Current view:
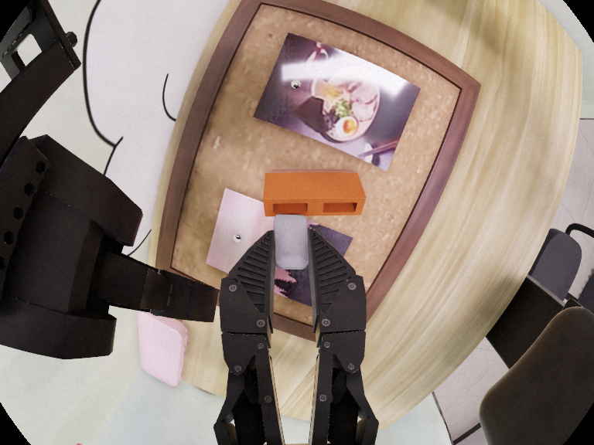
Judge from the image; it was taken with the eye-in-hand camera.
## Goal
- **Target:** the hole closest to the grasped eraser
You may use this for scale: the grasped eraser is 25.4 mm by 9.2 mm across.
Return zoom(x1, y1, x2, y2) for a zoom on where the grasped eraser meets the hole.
zoom(240, 180, 340, 280)
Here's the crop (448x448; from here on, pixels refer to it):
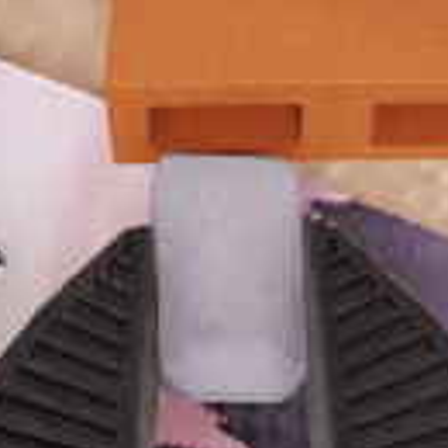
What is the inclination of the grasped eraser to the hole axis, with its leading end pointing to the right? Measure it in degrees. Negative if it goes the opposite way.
-1.3
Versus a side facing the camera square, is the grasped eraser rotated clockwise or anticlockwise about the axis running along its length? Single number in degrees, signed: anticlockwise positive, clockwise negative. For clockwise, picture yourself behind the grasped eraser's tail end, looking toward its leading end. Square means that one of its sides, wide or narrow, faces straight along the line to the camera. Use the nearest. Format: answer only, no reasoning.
-8.6
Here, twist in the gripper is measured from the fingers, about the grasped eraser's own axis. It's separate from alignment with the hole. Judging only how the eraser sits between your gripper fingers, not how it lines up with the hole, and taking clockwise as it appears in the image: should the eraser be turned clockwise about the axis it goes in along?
No
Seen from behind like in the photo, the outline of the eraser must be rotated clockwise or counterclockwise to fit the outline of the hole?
counterclockwise
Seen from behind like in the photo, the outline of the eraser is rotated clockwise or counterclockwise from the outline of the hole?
clockwise
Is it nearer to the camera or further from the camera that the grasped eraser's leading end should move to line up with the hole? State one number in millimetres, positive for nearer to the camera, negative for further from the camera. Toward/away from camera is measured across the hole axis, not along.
6.1
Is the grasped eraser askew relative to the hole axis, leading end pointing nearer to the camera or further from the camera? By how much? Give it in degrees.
Nearer, 7.8°
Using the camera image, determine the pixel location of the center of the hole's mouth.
x=224, y=127
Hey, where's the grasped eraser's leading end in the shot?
x=223, y=167
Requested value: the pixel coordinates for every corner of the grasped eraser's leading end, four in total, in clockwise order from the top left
x=158, y=150, x=293, y=155, x=284, y=184, x=154, y=179
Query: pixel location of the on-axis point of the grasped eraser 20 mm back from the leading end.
x=227, y=267
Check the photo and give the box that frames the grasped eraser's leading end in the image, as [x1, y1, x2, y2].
[154, 150, 293, 184]
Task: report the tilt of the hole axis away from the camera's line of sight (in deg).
46.0°
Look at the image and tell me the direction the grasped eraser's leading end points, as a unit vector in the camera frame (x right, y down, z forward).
[-0.05, -0.84, 0.54]
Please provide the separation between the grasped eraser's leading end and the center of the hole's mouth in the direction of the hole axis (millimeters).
4.1 mm
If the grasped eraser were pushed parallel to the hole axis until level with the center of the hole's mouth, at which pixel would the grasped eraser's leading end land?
x=222, y=151
